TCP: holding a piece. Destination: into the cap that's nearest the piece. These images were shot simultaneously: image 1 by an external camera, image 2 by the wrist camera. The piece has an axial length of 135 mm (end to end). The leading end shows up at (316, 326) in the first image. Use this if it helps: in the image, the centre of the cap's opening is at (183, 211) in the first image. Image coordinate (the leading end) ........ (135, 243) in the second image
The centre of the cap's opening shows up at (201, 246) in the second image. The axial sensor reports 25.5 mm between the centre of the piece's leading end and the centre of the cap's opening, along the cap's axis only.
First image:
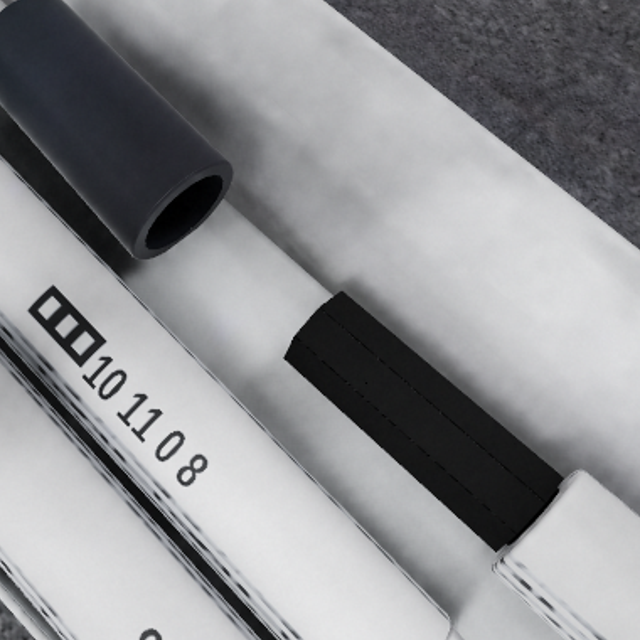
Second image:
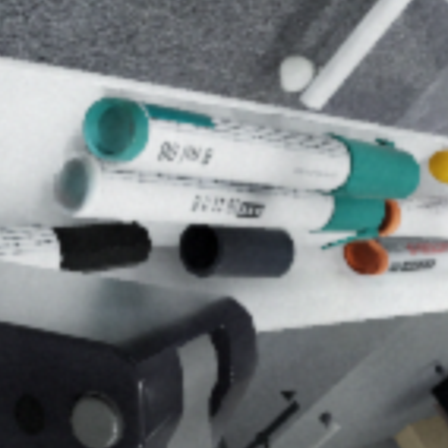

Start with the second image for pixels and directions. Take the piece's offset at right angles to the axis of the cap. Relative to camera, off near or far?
Far
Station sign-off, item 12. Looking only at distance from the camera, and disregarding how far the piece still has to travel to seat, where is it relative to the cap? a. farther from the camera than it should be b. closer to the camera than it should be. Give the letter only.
a
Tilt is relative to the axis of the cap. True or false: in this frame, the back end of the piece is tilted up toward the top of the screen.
False
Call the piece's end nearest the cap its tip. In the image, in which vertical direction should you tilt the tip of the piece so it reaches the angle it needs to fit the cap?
Down
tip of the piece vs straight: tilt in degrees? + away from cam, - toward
+3.3°
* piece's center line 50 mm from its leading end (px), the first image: (610, 585)
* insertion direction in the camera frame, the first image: [-0.66, -0.71, 0.25]
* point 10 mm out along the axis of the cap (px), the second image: (181, 245)
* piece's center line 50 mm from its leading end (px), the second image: (5, 257)
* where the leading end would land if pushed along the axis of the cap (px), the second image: (190, 247)
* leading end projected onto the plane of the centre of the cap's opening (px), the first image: (201, 206)
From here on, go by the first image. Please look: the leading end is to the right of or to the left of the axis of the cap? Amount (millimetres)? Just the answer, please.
right, 2.5 mm
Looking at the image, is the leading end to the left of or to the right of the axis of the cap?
right
